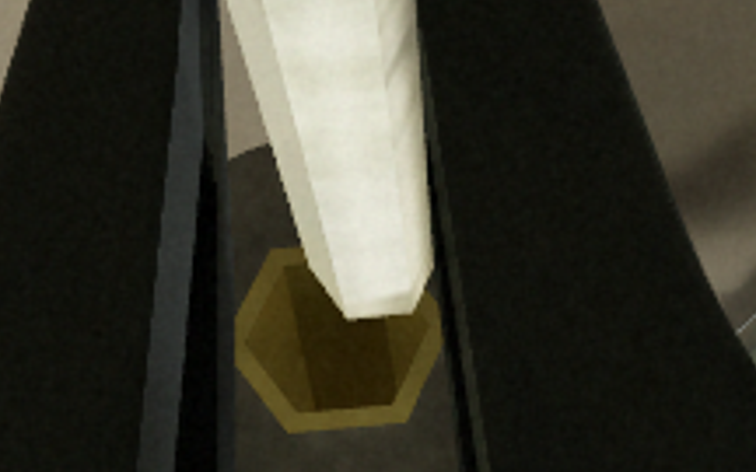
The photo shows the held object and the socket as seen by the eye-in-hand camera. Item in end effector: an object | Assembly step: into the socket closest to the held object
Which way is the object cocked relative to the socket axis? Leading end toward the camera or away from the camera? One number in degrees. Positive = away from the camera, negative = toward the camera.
16

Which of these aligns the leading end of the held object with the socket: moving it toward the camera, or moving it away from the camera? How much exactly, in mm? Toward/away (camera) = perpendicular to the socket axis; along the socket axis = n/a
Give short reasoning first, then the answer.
Leading end at (374, 259), socket at (336, 334)
Gap along the axis ≈ 7.2 mm
Pushed straight in, it lands at (380, 299)
Its miss has a component of 25.8 px away from the camera
Scale that way ≈ 12.42 px/mm
Offset = 25.8 / 12.42 = 2.1 mm
So: toward, 2.1 mm
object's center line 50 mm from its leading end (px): (350, 117)
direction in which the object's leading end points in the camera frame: [0.05, 0.32, 0.95]
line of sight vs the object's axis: 9°
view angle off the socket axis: 24°
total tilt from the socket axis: 16°
